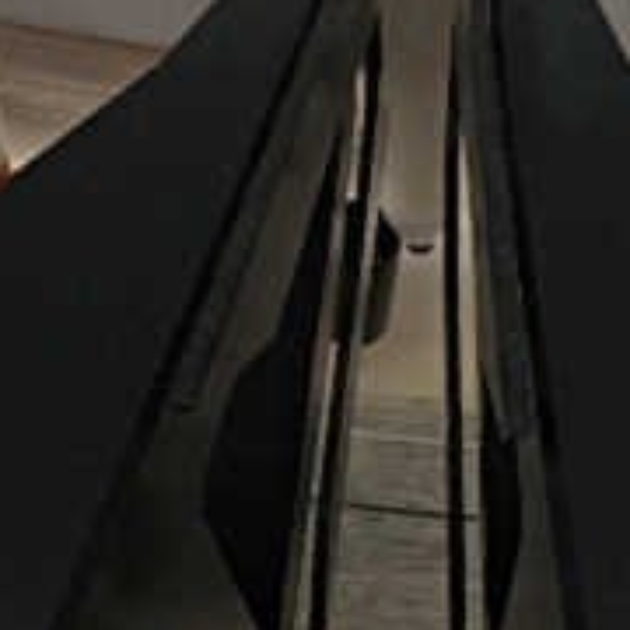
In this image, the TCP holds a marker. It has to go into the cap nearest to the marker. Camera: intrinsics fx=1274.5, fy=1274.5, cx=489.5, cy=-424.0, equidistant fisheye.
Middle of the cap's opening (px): [359, 232]
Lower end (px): [420, 249]
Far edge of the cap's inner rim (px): [363, 203]
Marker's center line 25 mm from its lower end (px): [418, 160]
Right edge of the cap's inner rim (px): [396, 236]
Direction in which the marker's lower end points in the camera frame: [-0.04, 0.80, 0.61]
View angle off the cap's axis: 33 deg
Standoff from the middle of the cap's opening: 3 mm
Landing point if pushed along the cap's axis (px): [418, 260]
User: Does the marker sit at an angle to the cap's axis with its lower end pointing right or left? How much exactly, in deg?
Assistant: 4 deg right
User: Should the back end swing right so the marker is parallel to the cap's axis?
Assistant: Yes
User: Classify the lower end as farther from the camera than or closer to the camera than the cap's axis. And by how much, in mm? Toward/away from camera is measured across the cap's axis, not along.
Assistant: 3 mm closer
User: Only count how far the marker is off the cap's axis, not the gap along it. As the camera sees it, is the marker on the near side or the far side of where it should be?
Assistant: the near side
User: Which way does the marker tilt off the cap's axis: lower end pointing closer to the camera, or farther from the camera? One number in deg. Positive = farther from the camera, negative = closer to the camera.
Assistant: 10
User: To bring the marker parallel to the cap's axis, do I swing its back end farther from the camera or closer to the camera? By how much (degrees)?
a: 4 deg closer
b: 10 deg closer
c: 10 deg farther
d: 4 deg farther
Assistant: c
